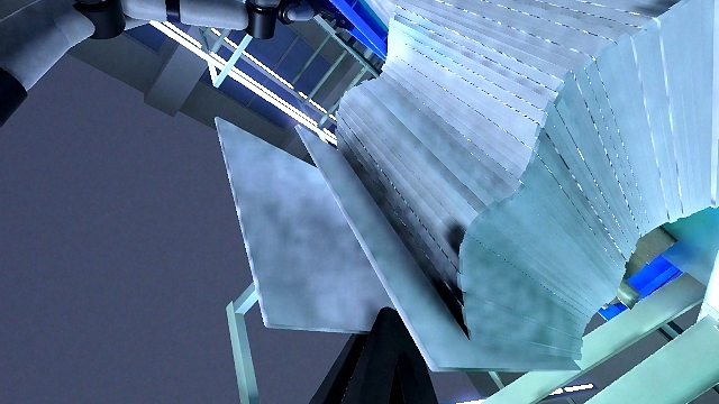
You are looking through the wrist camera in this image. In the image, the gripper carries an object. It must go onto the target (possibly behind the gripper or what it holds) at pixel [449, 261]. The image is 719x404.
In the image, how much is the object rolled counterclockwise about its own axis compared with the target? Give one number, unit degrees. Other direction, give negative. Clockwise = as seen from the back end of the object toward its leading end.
-2

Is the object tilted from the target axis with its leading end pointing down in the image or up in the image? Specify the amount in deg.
Down, 1 degree

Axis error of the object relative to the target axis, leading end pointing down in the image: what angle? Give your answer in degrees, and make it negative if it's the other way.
1

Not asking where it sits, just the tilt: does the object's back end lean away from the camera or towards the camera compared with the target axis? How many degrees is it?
Away, 1 degree

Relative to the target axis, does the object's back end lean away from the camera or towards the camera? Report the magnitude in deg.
Away, 1 degree

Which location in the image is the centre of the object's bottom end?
[368, 239]

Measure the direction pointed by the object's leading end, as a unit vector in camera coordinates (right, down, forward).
[0.66, -0.70, -0.29]

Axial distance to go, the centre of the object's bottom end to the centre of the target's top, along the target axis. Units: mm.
23 mm

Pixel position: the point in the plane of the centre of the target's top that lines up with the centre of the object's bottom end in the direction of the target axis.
[398, 208]
